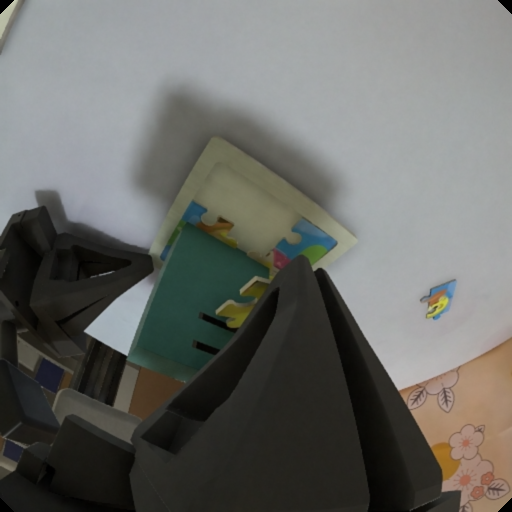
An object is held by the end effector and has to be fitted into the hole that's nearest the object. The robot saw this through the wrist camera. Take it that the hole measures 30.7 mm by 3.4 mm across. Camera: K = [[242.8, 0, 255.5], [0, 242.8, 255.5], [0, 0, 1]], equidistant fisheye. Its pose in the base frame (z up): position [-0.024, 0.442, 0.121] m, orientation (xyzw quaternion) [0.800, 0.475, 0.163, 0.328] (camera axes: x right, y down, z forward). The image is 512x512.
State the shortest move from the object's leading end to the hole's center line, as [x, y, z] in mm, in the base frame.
[0.2, 0.1, 0.6]
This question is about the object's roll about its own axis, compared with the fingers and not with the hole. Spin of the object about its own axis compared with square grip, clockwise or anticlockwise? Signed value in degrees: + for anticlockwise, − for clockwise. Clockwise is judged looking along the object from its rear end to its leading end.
25
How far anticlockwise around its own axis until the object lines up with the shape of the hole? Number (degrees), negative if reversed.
-16
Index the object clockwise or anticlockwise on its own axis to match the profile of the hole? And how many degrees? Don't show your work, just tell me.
Clockwise, 16°
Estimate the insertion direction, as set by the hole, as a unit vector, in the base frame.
[0.40, -0.92, 0.00]
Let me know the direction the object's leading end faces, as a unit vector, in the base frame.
[0.40, -0.92, 0.01]
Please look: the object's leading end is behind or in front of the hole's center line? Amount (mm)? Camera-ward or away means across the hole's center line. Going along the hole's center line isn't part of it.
Behind, 0.4 mm
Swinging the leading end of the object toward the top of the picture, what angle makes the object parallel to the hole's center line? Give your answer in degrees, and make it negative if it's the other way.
0
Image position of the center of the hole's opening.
(230, 327)
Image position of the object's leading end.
(231, 325)
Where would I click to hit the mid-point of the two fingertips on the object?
(302, 270)
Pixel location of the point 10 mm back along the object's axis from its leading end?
(242, 317)
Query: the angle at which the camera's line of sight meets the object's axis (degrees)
41°
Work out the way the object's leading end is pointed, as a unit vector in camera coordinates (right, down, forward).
[-0.60, 0.57, 0.56]
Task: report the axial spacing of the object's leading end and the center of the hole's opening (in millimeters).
1.2 mm
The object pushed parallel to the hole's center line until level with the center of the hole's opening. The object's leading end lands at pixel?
(229, 326)
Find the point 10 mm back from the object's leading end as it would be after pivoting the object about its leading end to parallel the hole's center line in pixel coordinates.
(242, 317)
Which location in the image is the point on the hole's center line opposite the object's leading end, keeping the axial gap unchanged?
(231, 327)
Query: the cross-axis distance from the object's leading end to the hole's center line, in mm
0.7 mm
